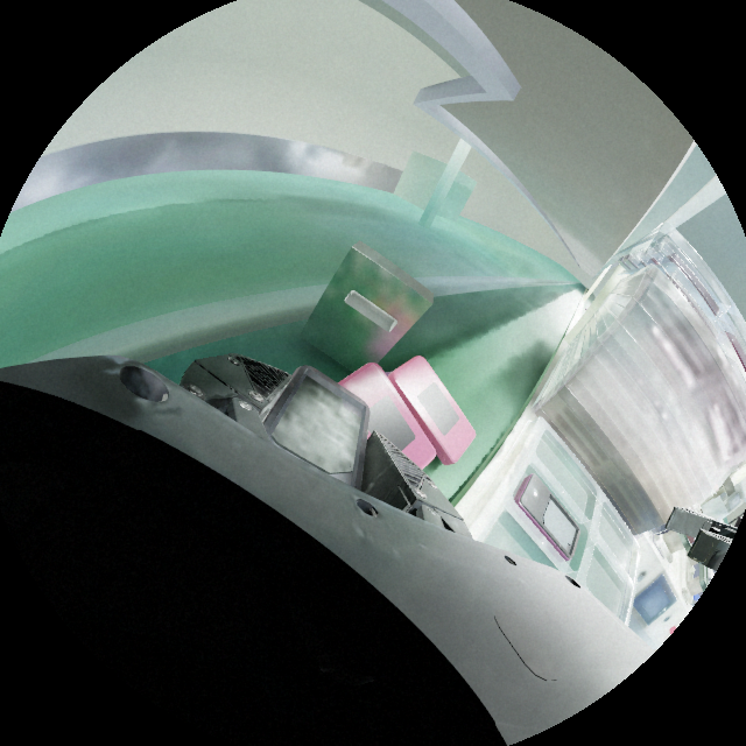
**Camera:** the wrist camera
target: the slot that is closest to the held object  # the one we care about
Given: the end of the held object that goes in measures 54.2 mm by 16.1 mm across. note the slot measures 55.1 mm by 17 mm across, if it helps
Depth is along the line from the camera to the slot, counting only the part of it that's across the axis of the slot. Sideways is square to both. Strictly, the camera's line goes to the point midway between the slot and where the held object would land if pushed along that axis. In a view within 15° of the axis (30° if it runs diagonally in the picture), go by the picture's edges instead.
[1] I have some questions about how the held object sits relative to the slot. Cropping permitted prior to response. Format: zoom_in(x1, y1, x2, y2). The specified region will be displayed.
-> zoom_in(190, 210, 460, 480)
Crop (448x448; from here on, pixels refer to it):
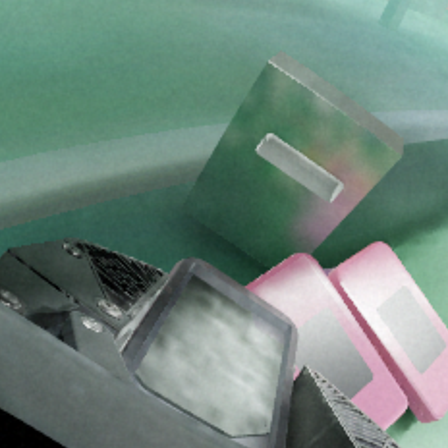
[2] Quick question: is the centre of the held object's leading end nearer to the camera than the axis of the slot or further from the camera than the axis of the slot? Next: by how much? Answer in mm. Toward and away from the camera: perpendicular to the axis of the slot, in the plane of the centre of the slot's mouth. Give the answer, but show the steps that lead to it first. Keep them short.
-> Leading end at [236, 299], slot at [299, 168]
Gap along the axis ≈ 114.1 mm
Pushed straight in, it lands at [304, 167]
Its miss has a component of 2.9 px nearer to the camera
Scale that way ≈ 1.47 px/mm
Offset = 2.9 / 1.47 = 2.0 mm
So: 2.0 mm nearer
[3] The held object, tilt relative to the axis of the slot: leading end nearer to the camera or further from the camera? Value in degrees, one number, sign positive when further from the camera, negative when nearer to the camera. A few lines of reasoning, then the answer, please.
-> If it were straight, the held object would be seen about 49° from end-on
It's seen about 32° from end-on
Its tail end leans 49 - 32 = 17° nearer to the camera, so its leading end points further from the camera
So: 17
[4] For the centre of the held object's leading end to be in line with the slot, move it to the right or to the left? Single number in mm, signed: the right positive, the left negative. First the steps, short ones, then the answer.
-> Leading end at [236, 299], slot at [299, 168]
Gap along the axis ≈ 114.1 mm
Pushed straight in, it lands at [304, 167]
Its miss has a component of 3.6 px to the right
Scale that way ≈ 1.71 px/mm
Offset = 3.6 / 1.71 = 2.1 mm
So: -2.1
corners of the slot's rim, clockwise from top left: [268, 130], [346, 185], [329, 203], [254, 151]
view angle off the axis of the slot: 31°
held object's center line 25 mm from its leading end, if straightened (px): [212, 347]
